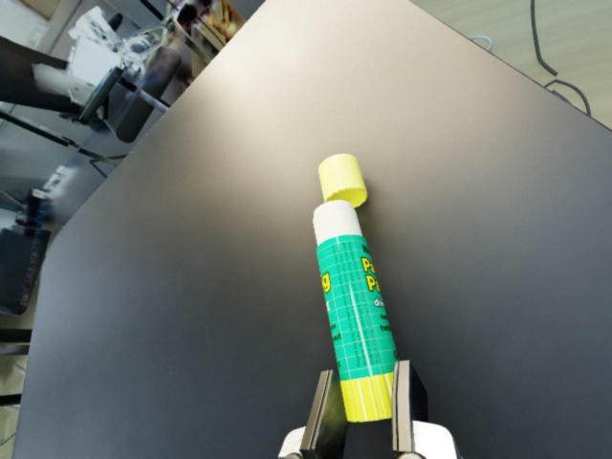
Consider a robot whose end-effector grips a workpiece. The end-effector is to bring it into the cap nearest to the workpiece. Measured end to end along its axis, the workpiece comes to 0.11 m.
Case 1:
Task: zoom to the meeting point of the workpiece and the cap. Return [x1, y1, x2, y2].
[140, 100, 450, 410]
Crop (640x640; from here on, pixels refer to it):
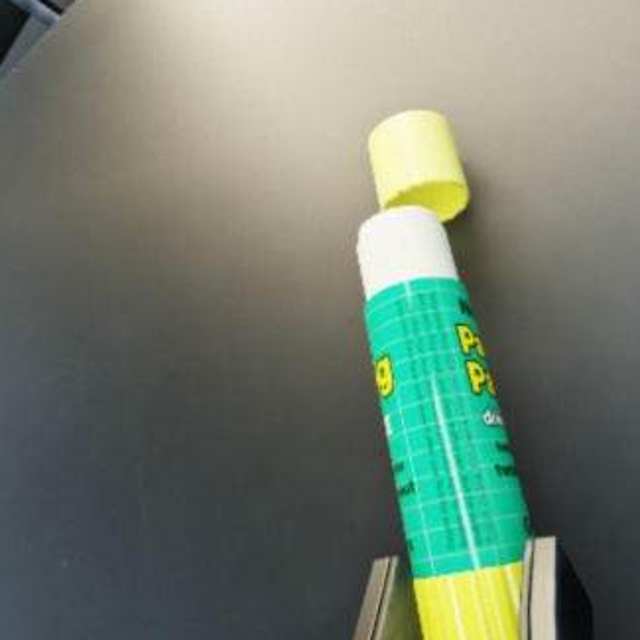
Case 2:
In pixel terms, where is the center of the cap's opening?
[425, 206]
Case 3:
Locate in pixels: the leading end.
[398, 228]
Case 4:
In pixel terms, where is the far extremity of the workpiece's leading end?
[403, 246]
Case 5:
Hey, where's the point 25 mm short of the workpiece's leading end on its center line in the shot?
[415, 302]
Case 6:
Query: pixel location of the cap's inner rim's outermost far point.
[429, 225]
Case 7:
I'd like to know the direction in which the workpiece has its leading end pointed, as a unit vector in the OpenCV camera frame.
[-0.15, -0.87, 0.46]
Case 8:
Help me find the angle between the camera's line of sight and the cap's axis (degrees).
60
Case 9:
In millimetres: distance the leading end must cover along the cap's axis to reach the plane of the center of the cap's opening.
15.3 mm
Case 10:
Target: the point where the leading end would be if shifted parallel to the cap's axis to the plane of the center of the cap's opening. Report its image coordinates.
[389, 186]
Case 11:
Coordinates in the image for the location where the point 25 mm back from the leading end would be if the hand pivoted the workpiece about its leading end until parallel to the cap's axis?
[414, 303]
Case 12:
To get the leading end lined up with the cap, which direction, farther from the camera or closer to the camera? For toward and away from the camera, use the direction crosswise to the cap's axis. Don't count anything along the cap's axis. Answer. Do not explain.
Farther
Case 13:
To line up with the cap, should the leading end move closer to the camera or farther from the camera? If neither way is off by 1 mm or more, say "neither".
Farther
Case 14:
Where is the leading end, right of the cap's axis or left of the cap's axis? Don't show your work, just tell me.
Left
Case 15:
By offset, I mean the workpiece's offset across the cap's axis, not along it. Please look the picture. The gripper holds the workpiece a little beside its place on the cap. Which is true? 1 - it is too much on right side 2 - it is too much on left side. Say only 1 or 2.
2
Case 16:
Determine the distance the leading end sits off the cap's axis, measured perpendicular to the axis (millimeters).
20.1
